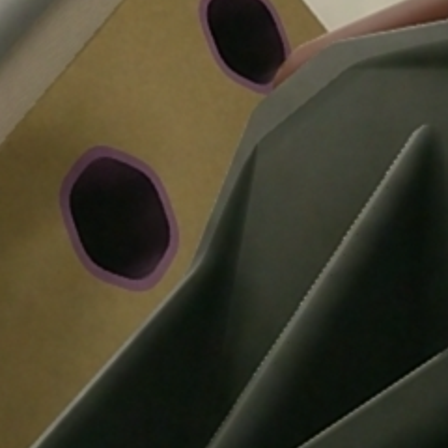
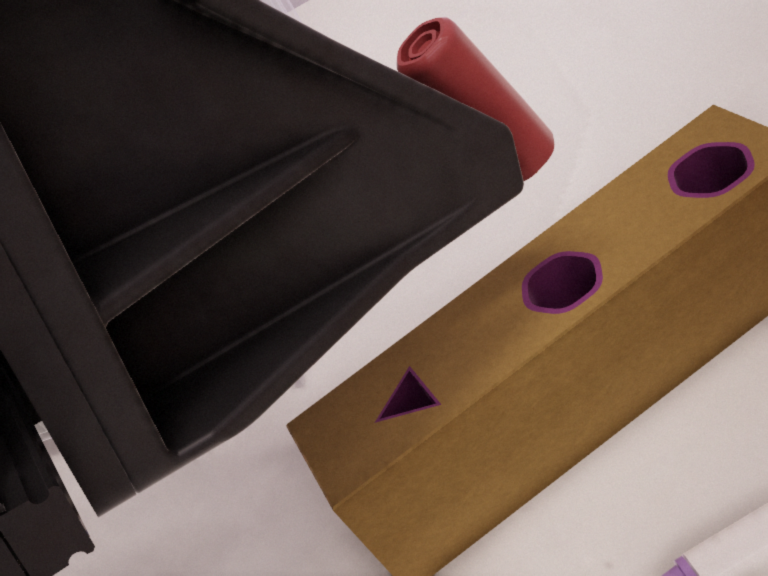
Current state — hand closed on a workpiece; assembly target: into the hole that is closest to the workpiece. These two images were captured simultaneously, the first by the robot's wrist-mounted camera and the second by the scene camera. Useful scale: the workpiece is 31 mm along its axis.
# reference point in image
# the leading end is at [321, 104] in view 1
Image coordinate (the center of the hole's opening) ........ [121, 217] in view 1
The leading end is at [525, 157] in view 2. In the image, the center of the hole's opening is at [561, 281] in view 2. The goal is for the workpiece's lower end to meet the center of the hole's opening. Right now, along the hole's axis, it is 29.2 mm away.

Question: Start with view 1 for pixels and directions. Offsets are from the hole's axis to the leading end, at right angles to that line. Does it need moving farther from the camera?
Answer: No.
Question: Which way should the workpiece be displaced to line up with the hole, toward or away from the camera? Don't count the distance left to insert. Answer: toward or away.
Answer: toward
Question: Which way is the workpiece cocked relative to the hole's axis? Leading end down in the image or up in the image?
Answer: up
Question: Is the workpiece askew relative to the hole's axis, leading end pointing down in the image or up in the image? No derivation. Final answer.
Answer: up
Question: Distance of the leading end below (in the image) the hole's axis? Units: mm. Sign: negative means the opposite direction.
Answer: -1.9
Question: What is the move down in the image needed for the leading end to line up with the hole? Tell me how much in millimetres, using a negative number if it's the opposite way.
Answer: +1.9
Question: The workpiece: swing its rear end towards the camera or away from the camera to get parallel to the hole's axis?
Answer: away
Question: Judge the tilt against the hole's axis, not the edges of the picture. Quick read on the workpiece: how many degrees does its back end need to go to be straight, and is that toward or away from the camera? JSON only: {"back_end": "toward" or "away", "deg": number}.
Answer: {"back_end": "away", "deg": 14}
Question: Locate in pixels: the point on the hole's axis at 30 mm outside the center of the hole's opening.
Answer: [315, 128]
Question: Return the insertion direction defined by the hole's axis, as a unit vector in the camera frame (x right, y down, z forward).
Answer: [-0.72, 0.36, 0.60]
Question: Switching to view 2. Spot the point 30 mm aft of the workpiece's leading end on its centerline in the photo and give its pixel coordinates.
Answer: [422, 43]
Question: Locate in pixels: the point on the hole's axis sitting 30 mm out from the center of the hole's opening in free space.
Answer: [505, 168]
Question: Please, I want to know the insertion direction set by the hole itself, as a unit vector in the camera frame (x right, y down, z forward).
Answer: [0.44, 0.67, 0.60]
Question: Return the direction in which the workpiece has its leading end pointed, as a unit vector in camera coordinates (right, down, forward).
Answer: [0.64, 0.53, 0.56]
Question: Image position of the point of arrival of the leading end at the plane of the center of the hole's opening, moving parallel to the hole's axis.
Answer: [577, 268]
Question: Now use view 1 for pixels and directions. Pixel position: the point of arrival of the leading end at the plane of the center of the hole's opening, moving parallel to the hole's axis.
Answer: [136, 192]
